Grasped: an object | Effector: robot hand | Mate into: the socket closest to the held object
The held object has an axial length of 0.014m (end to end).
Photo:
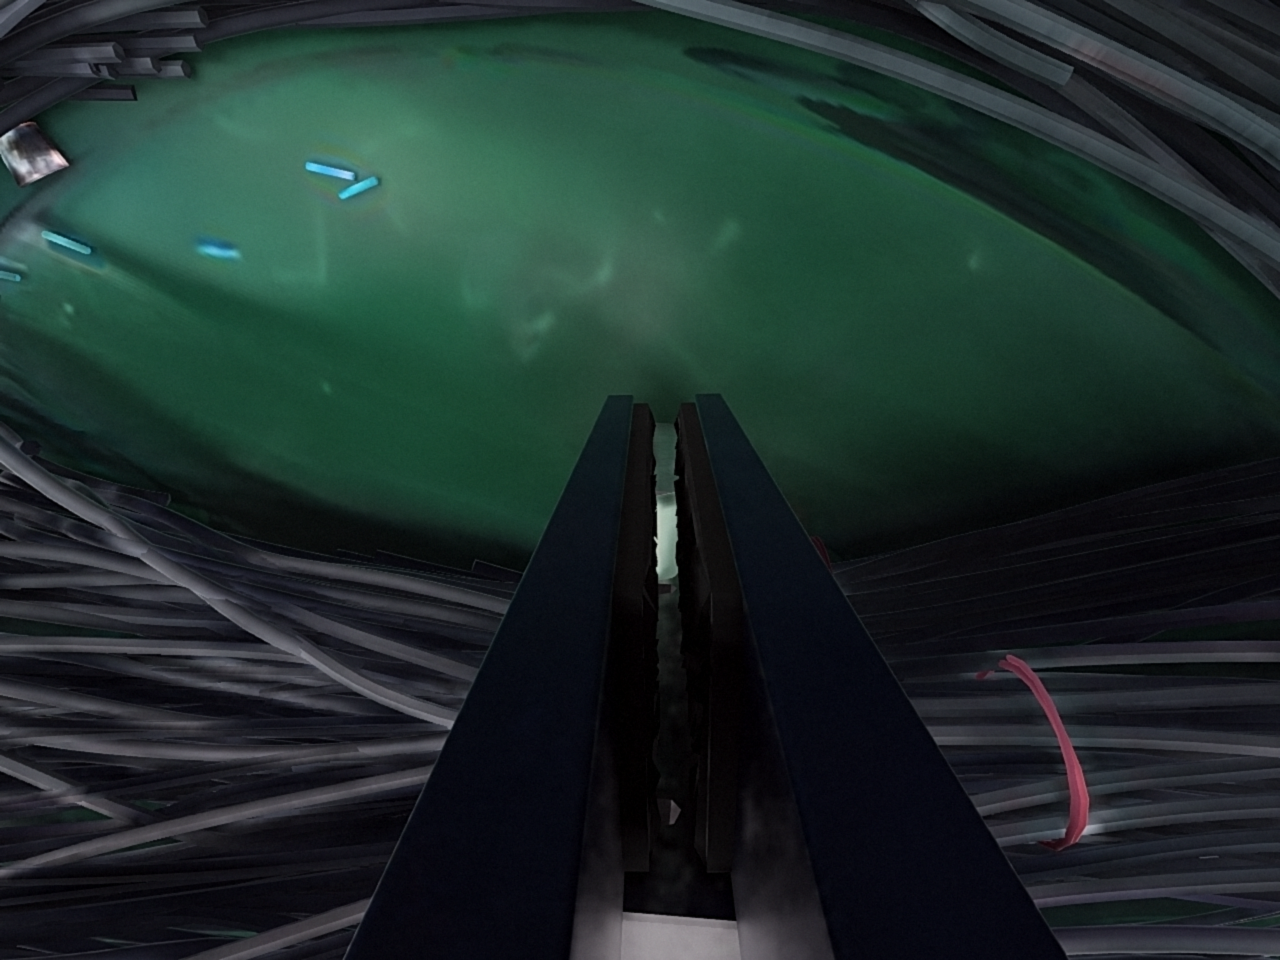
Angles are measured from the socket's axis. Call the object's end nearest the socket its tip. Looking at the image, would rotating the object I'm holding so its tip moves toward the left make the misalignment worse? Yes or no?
No

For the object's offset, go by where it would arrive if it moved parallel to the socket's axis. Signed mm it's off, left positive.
-1 mm

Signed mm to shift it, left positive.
1 mm

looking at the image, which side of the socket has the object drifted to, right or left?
right

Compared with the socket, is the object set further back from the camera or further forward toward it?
Further back

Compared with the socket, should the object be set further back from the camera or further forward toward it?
Further forward

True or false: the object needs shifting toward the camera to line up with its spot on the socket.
True
